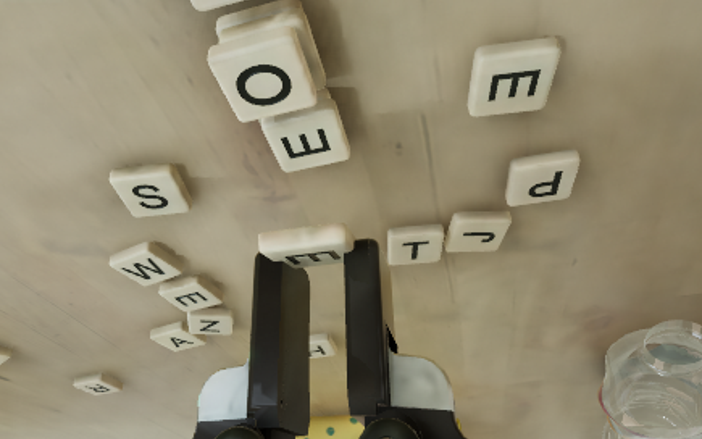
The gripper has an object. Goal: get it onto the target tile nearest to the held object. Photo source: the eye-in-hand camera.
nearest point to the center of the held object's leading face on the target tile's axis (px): (310, 239)
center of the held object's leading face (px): (311, 238)
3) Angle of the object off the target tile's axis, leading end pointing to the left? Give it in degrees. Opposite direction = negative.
1
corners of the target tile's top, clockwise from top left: (258, 125), (334, 108), (352, 160), (283, 175)
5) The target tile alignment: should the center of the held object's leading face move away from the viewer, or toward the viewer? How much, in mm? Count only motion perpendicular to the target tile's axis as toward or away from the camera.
away, 0.3 mm
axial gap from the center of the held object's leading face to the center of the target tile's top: 29.4 mm
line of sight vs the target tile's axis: 46°
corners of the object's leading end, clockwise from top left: (256, 232), (344, 221), (360, 243), (284, 253)
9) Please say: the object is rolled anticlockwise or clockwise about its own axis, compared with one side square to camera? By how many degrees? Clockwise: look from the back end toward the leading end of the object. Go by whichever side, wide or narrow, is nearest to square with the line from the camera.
anticlockwise, 14°
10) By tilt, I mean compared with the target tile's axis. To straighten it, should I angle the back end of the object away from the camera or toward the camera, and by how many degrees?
Toward the camera, 18 degrees
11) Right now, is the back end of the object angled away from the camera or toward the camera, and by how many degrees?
Away from the camera, 18 degrees
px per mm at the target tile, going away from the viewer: 2.8
